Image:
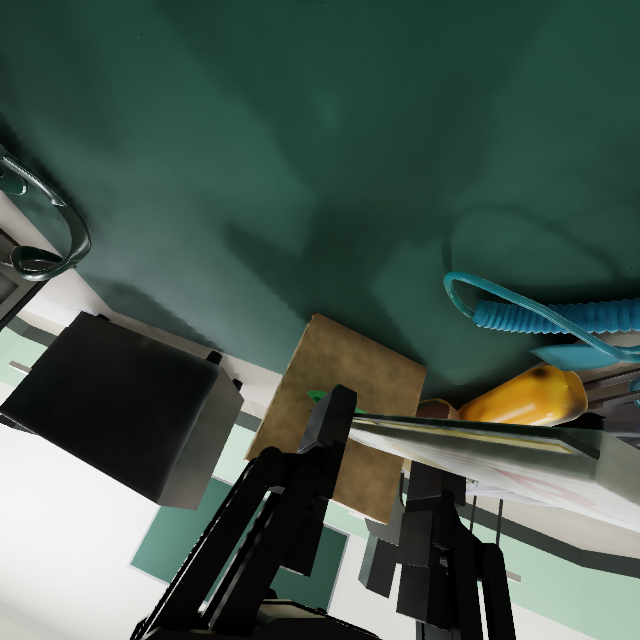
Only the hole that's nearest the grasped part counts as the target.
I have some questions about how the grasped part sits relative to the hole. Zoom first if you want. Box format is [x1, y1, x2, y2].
[230, 300, 470, 540]
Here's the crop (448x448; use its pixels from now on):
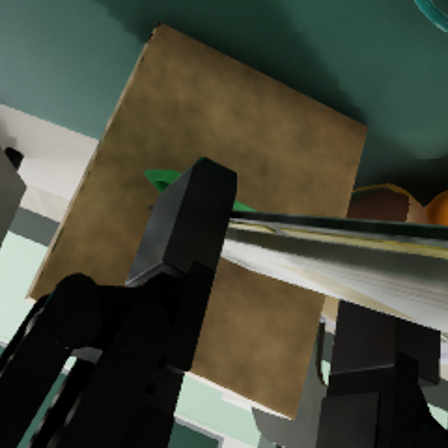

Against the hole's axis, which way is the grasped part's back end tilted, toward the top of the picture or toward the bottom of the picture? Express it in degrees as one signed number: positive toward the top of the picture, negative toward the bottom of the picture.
-8

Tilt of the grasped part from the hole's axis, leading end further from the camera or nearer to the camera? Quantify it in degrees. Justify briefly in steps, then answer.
Leading end at [202, 233]
50 mm back along its center line: [283, 250]
If it were straight, that would be at [290, 198]
The difference has a component of 25.8 px nearer to the camera
At about 5.0 px/mm, that's 25.8 / 5.0 = 5.2 mm
Its back end leans asin(5.2 / 50) = 6° that way, so its leading end points further from the camera
Answer: 6 degrees further

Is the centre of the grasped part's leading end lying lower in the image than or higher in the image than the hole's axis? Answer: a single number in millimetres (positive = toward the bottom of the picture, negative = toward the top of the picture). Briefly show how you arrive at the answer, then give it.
Leading end at [202, 233], hole at [204, 200]
Gap along the axis ≈ 2.5 mm
Pushed straight in, it lands at [199, 234]
Its miss has a component of 28.4 px toward the bottom of the picture
Scale that way ≈ 4.05 px/mm
Offset = 28.4 / 4.05 = 7.0 mm
Answer: 7.0

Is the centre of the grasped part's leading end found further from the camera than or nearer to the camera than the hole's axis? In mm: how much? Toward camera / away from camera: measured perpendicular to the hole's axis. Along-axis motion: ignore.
5.0 mm nearer
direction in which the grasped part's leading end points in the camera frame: [-0.23, 0.23, 0.94]
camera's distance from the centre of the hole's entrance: 17.1 cm
